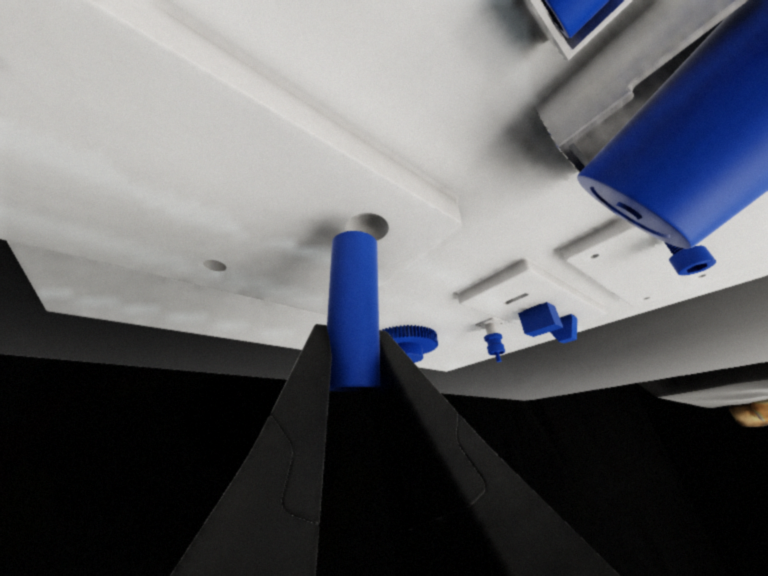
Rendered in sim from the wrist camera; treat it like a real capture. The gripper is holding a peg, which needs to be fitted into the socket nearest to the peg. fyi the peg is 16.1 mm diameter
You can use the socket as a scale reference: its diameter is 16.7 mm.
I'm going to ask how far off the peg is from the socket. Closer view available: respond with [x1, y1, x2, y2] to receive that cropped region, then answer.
[170, 170, 460, 460]
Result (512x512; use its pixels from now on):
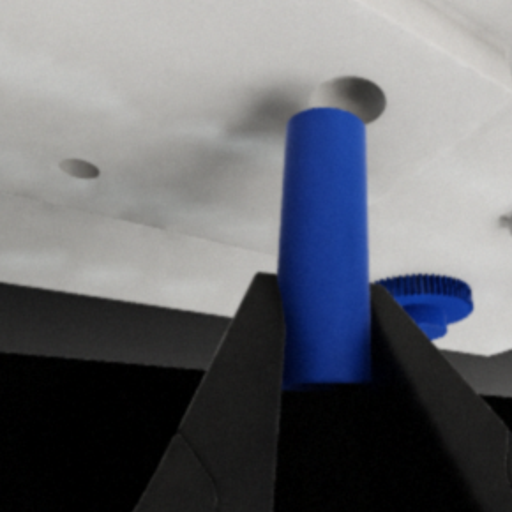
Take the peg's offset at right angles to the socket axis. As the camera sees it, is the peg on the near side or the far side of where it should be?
the near side
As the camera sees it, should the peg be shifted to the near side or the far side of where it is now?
the far side
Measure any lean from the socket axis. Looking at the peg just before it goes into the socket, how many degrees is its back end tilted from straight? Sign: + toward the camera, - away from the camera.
-5°
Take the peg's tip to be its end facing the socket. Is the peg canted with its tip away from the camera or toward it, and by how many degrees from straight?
Tip toward the camera, 5°
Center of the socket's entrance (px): (348, 104)
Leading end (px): (326, 129)
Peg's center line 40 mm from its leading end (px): (322, 330)
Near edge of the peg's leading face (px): (325, 105)
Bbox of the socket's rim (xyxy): [310, 76, 385, 127]
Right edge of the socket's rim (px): (385, 104)
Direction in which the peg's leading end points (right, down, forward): [-0.03, -0.91, 0.42]
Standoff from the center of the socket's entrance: 12.0 mm
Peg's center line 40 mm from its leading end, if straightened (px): (326, 324)
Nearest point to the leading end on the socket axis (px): (349, 147)
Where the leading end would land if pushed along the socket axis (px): (326, 85)
